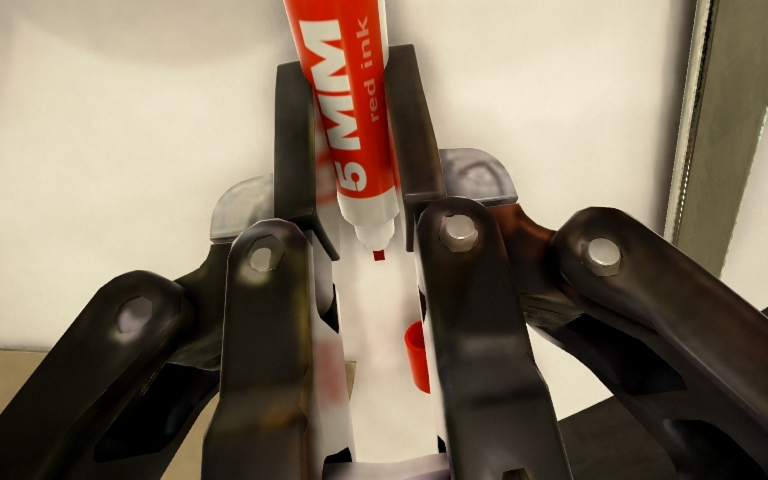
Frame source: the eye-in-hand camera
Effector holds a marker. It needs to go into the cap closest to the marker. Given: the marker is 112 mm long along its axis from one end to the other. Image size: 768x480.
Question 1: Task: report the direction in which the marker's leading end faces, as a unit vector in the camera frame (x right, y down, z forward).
[0.10, 0.67, 0.73]
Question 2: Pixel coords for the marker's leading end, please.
[379, 256]
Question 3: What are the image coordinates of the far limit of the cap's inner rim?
[420, 322]
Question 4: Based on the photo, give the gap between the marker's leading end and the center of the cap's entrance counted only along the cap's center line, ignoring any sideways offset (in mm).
36 mm
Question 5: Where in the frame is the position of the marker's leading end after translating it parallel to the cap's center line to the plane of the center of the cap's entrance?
[404, 331]
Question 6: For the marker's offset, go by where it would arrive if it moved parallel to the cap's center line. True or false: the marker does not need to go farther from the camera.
True
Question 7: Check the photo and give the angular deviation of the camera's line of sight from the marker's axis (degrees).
40.3°
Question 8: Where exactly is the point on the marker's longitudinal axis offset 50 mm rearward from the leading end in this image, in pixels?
[353, 107]
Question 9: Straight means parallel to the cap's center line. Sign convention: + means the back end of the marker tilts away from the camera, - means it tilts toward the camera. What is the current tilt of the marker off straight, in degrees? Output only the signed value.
-13.4
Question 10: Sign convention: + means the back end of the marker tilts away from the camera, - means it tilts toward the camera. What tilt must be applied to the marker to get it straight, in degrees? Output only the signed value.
+13.4
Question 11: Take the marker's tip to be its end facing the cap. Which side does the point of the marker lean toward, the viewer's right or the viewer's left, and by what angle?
The viewer's left, 5.7°
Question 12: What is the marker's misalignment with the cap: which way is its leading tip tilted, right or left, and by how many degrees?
Left, 5.7 degrees
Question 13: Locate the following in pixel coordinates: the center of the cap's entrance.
[424, 334]
